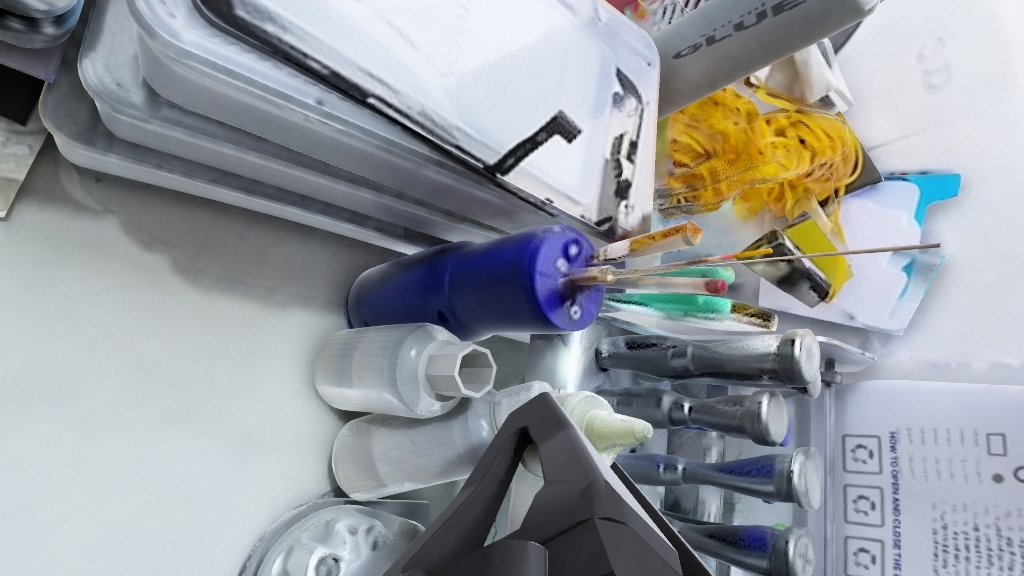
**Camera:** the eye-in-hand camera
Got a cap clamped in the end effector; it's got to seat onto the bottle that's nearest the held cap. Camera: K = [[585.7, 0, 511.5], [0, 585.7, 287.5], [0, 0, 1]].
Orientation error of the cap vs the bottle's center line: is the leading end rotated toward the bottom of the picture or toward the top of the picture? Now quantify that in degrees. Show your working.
Leading end at (541, 437)
30 mm back along its center line: (619, 429)
If it were straight, that would be at (621, 447)
The difference has a component of 18.1 px toward the top of the picture
At about 3.96 px/mm, that's 18.1 / 3.96 = 4.6 mm
Its back end leans asin(4.6 / 30) = 9° that way, so its leading end points toward the bottom of the picture
Answer: 9° down
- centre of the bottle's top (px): (475, 370)
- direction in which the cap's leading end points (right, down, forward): [-0.64, 0.25, 0.72]
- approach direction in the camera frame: [-0.66, 0.10, 0.75]
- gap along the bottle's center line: 31.0 mm
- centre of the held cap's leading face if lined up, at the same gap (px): (538, 371)
